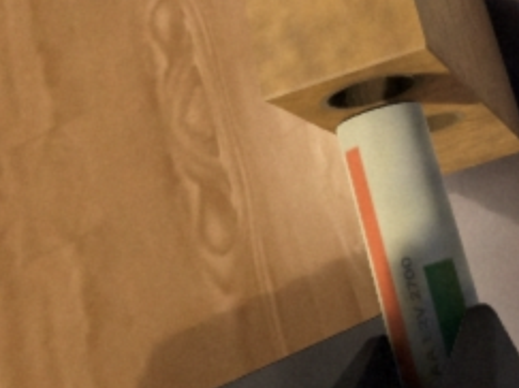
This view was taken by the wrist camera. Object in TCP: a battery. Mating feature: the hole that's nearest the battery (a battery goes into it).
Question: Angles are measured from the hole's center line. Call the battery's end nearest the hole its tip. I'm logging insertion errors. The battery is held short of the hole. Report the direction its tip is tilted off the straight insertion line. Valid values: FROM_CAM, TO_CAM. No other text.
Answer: TO_CAM
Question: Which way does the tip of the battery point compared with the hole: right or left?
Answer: Left
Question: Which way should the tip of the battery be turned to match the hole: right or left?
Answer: Right
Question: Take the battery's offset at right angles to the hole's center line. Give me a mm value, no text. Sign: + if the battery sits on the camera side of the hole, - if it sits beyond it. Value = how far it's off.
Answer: 3.7
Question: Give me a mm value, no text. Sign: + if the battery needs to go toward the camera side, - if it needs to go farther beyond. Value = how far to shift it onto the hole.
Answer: -3.7
